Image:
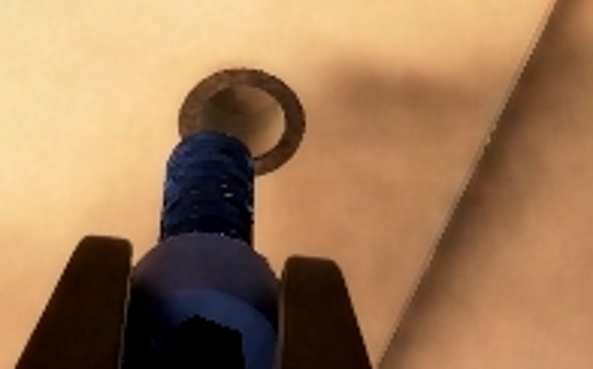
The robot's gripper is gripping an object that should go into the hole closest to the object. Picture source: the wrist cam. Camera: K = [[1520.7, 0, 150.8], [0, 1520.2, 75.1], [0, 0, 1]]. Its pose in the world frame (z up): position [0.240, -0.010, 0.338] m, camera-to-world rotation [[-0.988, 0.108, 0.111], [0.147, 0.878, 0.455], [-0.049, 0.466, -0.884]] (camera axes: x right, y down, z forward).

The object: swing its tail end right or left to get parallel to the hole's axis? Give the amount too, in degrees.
right, 1°
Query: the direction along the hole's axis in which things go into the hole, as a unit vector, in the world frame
[0.00, 0.00, -1.00]
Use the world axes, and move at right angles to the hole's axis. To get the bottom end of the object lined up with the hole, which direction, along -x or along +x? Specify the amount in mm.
-x, 2.6 mm
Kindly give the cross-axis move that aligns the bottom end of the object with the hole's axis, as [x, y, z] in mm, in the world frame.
[-2.6, 2.4, 0.0]
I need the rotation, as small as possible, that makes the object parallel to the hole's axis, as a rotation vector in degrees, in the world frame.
[0, -1, 0]
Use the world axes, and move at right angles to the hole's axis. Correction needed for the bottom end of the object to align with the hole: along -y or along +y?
+y
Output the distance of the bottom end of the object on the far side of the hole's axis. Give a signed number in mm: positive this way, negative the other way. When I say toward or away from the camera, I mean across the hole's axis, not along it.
-2.0
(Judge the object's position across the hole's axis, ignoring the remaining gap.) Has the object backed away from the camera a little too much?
No
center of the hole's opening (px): [241, 124]
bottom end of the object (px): [210, 168]
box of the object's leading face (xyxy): [166, 130, 254, 205]
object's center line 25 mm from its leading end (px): [202, 337]
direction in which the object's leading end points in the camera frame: [0.06, -0.47, 0.88]
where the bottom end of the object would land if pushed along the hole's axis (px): [212, 106]
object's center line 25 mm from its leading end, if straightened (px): [205, 335]
